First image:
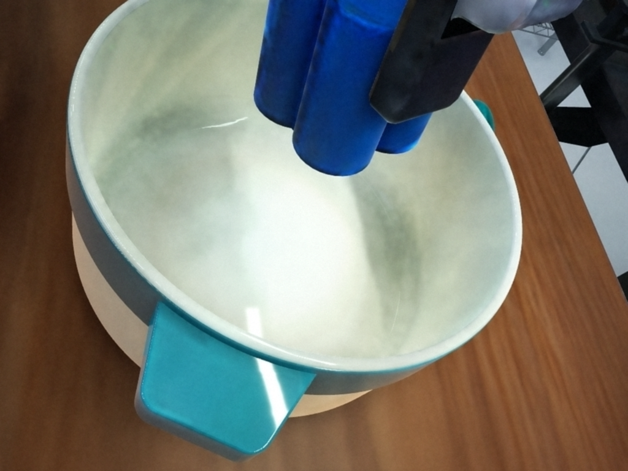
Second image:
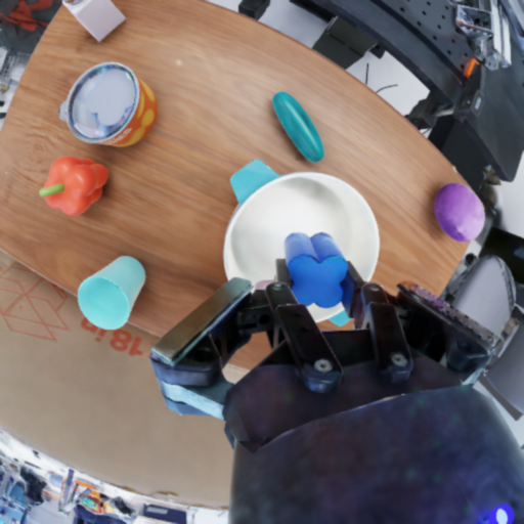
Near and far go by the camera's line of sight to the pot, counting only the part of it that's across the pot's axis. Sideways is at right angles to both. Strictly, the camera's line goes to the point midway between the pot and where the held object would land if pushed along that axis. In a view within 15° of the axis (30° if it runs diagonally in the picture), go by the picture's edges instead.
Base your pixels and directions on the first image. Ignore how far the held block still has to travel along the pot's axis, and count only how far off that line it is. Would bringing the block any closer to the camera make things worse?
No
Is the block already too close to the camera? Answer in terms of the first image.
No
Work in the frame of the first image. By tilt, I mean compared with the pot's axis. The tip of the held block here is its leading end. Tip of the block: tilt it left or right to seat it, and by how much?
Left by 9.8°
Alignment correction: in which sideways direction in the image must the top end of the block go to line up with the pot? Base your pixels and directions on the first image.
Right
